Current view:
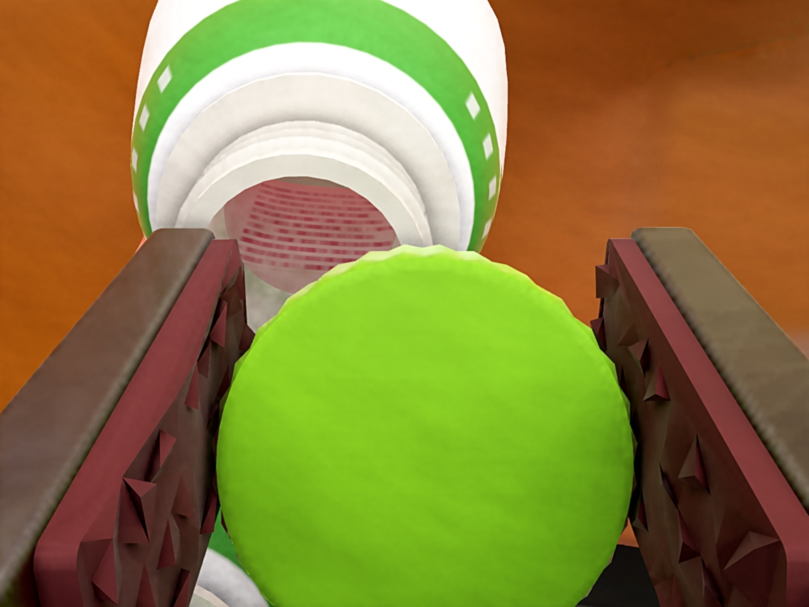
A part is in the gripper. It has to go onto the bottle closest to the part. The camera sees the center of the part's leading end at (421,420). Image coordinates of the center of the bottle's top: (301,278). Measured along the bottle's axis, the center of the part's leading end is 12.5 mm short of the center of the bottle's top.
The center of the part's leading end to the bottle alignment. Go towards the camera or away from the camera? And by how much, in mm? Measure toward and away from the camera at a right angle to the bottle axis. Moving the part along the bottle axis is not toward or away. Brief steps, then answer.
Leading end at (421,420), bottle at (301,278)
Gap along the axis ≈ 12.5 mm
Pushed straight on, it lands at (413,355)
Its miss has a component of 77.3 px away from the camera
Scale that way ≈ 9.04 px/mm
Offset = 77.3 / 9.04 = 8.6 mm
Answer: Towards, 8.6 mm
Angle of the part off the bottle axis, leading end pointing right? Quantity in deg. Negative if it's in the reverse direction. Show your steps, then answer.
Leading end at (421,420)
10 mm back along its center line: (423,447)
If it were straight, that would be at (430,487)
The difference has a component of 7.7 px left
At about 12.73 px/mm, that's 7.7 / 12.73 = 0.6 mm
Its tail end leans asin(0.6 / 10) = 3° that way, so its leading end points right
Answer: 3
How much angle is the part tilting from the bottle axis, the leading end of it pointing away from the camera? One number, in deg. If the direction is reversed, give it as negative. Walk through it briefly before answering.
Leading end at (421,420)
10 mm back along its center line: (423,447)
If it were straight, that would be at (430,487)
The difference has a component of 36.3 px towards the camera
At about 10.67 px/mm, that's 36.3 / 10.67 = 3.4 mm
Its tail end leans asin(3.4 / 10) = 20° that way, so its leading end points away from the camera
Answer: 20
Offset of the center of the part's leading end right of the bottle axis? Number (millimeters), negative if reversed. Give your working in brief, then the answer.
Leading end at (421,420), bottle at (301,278)
Gap along the axis ≈ 12.5 mm
Pushed straight on, it lands at (413,355)
Its miss has a component of 112.1 px right
Scale that way ≈ 9.98 px/mm
Offset = 112.1 / 9.98 = 11.2 mm
Answer: 11.2
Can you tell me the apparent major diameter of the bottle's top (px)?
257 px
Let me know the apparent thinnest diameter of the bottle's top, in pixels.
233 px
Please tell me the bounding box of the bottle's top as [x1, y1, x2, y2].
[173, 153, 427, 388]
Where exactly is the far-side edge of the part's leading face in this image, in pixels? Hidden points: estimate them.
(416,592)
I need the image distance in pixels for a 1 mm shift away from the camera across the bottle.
9.4
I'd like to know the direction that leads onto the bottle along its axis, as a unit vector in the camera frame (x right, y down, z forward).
[-0.05, -0.41, 0.91]
